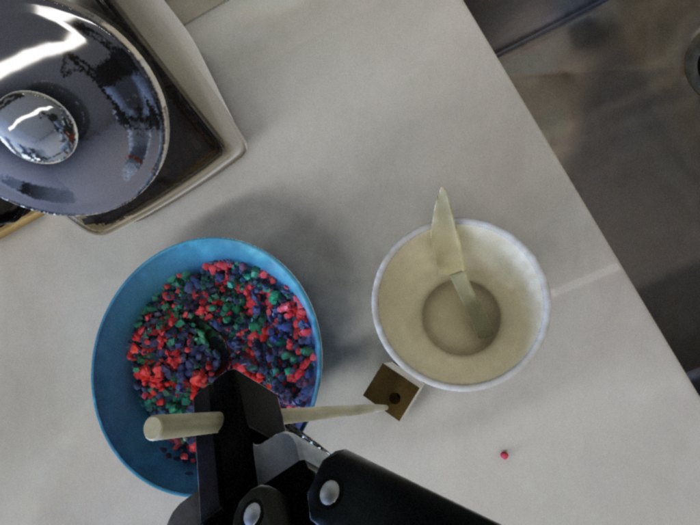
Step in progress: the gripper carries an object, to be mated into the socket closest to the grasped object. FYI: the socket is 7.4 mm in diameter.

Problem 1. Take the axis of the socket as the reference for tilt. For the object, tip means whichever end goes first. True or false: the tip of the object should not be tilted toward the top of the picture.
False
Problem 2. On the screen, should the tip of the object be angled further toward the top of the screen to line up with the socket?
Yes
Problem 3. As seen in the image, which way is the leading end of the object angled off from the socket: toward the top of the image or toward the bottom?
bottom
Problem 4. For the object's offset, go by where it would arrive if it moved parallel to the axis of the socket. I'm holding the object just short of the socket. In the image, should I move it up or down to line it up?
up
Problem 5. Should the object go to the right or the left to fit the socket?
It should go to the right.
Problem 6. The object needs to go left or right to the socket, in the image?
Right
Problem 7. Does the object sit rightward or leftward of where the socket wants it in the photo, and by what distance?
Leftward, 5 mm
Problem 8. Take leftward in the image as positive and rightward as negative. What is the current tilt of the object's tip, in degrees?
-3°
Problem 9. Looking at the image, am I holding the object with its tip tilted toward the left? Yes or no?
No
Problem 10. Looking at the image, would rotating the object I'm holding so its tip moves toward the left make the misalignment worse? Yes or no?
No
